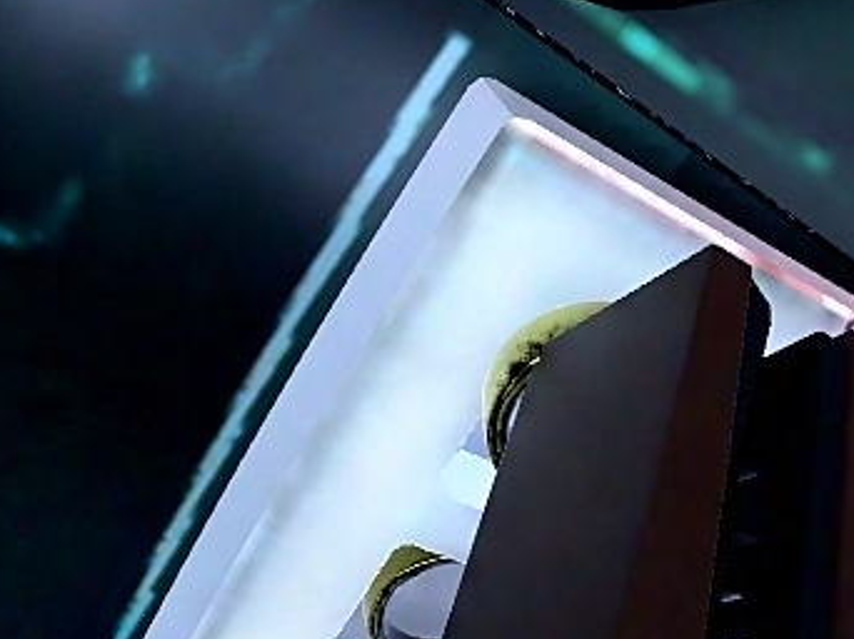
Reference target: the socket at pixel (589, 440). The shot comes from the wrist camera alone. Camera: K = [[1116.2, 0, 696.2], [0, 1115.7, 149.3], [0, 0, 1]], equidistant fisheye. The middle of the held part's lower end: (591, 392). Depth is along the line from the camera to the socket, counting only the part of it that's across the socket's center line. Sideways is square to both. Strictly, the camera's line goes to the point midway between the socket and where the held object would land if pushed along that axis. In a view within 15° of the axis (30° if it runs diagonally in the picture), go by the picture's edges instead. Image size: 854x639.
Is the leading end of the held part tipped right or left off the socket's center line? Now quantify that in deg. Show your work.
Leading end at (591, 392)
10 mm back along its center line: (606, 450)
If it were straight, that would be at (621, 441)
The difference has a component of 17.4 px left
At about 10.08 px/mm, that's 17.4 / 10.08 = 1.7 mm
Its rear end leans asin(1.7 / 10) = 10° that way, so its leading end points right
Final answer: 10° right

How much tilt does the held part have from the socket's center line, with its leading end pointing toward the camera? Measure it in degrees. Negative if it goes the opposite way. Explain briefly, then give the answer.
If it were straight, the held part would be seen about 35° from end-on
It's seen about 37° from end-on
Its rear end leans 37 - 35 = 2° away from the camera, so its leading end points toward the camera
Final answer: 2

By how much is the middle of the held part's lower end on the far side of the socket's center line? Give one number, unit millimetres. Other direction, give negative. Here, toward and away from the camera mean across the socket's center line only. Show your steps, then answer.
Leading end at (591, 392), socket at (589, 440)
Gap along the axis ≈ 9.1 mm
Pushed straight in, it lands at (567, 353)
Its miss has a component of 86.8 px toward the camera
Scale that way ≈ 7.11 px/mm
Offset = 86.8 / 7.11 = 12.2 mm
Final answer: -12.2
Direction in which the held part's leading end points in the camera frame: [-0.23, -0.40, 0.89]
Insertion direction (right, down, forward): [-0.37, -0.30, 0.88]
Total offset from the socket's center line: 12.6 mm
